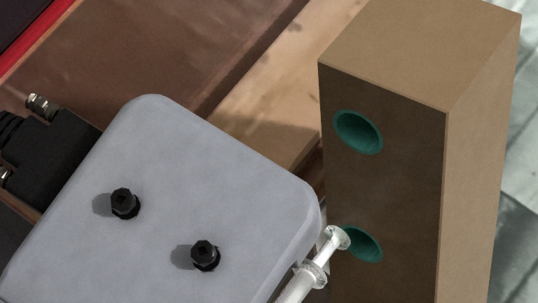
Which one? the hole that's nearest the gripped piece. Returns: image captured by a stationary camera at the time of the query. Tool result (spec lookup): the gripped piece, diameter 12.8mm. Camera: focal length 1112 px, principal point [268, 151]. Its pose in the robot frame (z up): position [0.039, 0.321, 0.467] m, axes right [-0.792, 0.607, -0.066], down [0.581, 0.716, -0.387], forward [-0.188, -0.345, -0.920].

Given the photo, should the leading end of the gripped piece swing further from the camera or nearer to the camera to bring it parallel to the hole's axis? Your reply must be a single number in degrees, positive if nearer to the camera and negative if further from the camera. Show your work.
Leading end at [338, 236]
20 mm back along its center line: [306, 277]
If it were straight, that would be at [306, 278]
The difference has a component of 0.4 px nearer to the camera
At about 1.43 px/mm, that's 0.4 / 1.43 = 0.3 mm
Its rear end leans asin(0.3 / 20) = 1° that way, so its leading end points further from the camera
Final answer: 1
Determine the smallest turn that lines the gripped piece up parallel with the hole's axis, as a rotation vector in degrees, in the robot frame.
[0, 1, 0]
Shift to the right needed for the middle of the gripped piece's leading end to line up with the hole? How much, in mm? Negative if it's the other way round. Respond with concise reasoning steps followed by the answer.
Leading end at [338, 236], hole at [360, 243]
Gap along the axis ≈ 1.5 mm
Pushed straight in, it lands at [340, 232]
Its miss has a component of 22.4 px to the left
Scale that way ≈ 3.0 px/mm
Offset = 22.4 / 3.0 = 7.5 mm
Final answer: 7.5
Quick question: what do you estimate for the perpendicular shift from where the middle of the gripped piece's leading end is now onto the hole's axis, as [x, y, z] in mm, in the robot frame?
[-2.6, 7.3, 0.6]
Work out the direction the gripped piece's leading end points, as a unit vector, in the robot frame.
[-0.91, -0.30, -0.28]
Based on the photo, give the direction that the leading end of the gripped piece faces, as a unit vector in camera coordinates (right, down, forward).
[0.56, -0.64, 0.53]
